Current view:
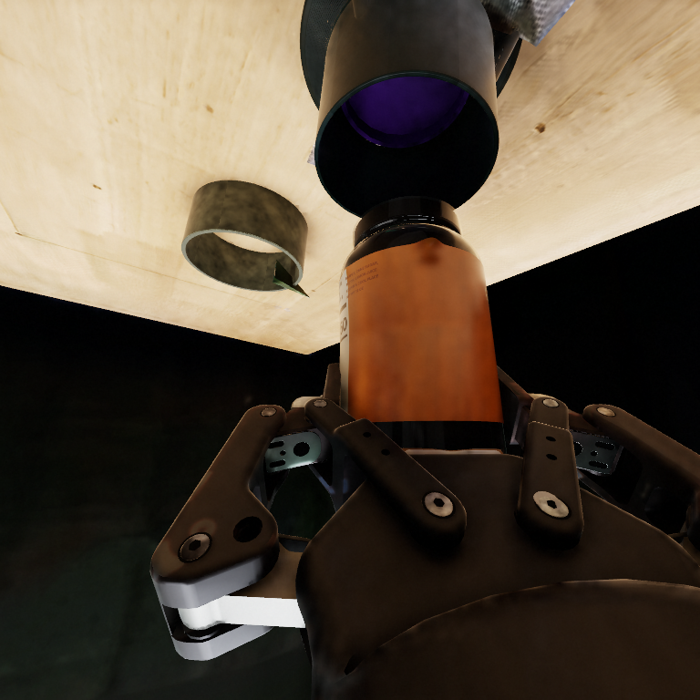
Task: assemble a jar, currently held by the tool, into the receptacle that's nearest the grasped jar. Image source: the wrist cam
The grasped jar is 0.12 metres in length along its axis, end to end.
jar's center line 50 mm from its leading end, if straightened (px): (402, 322)
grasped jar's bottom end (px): (405, 234)
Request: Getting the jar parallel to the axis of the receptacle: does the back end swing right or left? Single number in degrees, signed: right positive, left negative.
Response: -4.4
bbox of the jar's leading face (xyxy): [352, 195, 460, 262]
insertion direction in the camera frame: [0.07, -0.96, 0.27]
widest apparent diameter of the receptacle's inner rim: 177 px
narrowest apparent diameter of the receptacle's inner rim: 144 px
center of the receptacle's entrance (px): (402, 168)
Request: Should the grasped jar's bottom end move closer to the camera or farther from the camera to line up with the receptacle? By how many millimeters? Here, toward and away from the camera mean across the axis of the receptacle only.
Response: closer, 31.2 mm
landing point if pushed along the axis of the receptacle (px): (405, 215)
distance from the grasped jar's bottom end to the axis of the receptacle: 31.3 mm
